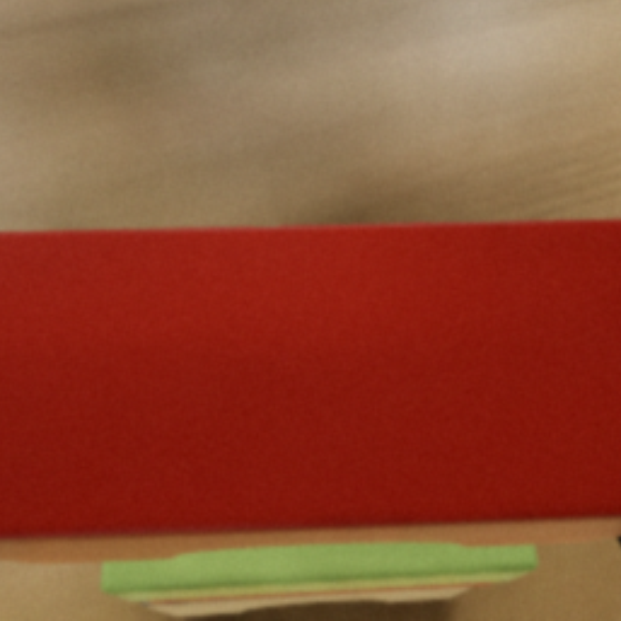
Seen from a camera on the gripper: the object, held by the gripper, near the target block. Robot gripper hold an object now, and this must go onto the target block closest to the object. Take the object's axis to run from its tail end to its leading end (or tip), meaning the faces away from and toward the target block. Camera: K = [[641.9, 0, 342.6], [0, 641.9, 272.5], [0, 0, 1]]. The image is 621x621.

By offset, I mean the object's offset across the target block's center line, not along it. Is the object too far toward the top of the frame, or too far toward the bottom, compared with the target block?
Too far toward the bottom
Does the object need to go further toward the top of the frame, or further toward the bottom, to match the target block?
Further toward the top
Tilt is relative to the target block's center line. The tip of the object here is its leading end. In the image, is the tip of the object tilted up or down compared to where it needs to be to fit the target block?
up
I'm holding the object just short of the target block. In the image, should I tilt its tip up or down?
Down
